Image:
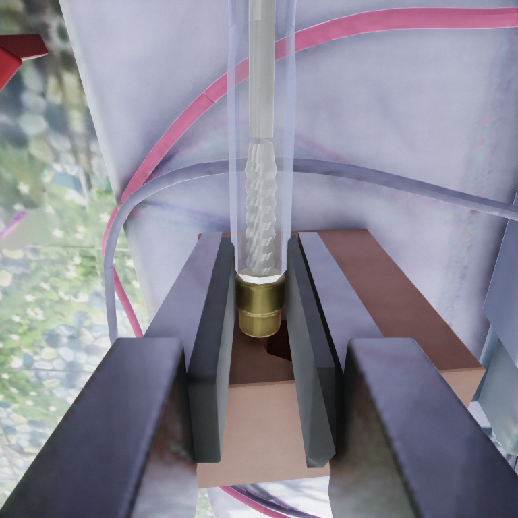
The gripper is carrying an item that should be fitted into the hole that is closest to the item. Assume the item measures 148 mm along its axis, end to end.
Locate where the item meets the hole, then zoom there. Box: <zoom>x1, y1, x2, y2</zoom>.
<zoom>80, 110, 340, 370</zoom>
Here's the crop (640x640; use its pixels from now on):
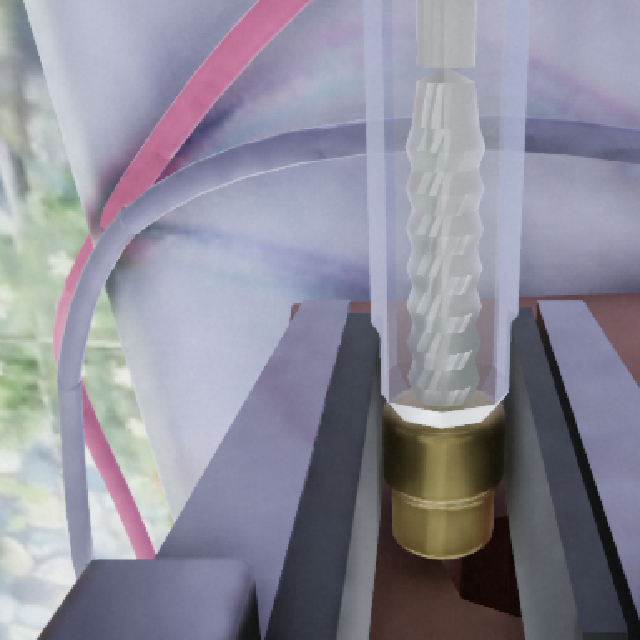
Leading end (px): (442, 538)
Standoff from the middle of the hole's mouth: 2.3 mm
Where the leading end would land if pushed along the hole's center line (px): (442, 557)
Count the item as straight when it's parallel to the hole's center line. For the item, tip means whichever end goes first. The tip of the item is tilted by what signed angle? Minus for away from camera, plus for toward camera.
+8.7°
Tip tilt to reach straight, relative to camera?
8.7° away from the camera.
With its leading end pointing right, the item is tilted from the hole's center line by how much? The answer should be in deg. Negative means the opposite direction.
1.1
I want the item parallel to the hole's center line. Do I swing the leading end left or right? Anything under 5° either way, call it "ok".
ok
